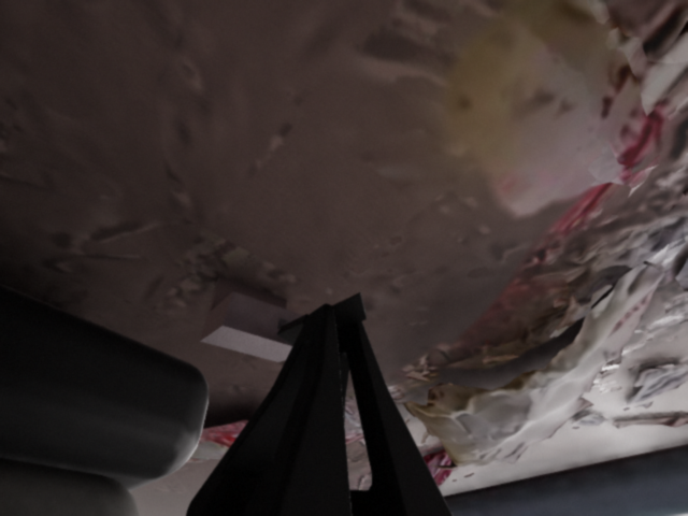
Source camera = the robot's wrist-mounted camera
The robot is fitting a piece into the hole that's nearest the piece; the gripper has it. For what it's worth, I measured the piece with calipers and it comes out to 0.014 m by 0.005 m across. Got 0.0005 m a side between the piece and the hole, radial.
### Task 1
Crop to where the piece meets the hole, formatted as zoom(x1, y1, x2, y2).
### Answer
zoom(230, 290, 340, 400)
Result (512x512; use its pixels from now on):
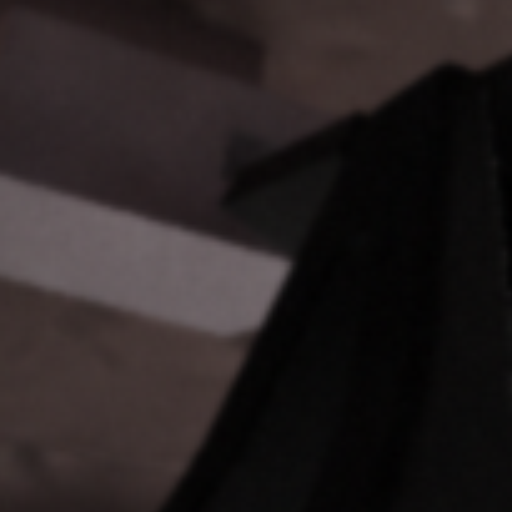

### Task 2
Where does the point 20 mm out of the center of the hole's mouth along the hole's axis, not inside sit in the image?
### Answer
(366, 136)

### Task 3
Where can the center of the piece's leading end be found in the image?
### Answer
(275, 223)

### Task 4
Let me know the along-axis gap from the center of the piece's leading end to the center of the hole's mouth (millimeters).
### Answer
6.4

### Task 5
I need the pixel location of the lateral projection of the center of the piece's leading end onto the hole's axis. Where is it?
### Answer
(309, 161)

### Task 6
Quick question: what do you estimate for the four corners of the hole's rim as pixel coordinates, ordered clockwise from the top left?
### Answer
(231, 128), (345, 166), (335, 214), (219, 178)

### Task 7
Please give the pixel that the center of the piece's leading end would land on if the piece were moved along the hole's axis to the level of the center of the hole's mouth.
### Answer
(251, 233)

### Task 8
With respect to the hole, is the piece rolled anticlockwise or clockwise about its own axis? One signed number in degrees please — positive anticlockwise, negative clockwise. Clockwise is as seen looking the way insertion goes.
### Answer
-16.6

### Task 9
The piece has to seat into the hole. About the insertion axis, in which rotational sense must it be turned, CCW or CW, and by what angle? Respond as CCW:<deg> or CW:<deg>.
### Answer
CCW:16.6

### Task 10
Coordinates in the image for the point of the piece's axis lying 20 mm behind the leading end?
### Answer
(360, 188)

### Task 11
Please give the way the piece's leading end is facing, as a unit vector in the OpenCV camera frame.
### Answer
[-0.55, 0.36, 0.76]

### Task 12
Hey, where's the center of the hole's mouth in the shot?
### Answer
(284, 172)

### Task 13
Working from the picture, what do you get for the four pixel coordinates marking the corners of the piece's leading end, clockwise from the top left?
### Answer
(235, 170), (335, 238), (316, 277), (213, 208)

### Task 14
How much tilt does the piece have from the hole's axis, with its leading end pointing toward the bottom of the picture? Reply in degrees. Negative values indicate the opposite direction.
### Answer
0.8

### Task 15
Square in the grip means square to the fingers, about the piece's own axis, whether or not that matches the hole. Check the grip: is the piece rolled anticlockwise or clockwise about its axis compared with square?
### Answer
clockwise

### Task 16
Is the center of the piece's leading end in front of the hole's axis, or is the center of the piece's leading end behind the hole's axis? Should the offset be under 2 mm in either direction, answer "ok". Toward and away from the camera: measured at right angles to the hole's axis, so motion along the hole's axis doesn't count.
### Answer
in front

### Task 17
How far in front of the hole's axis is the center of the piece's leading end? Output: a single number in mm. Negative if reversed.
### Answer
6.5

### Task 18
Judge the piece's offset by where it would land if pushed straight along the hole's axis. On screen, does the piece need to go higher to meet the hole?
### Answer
Yes
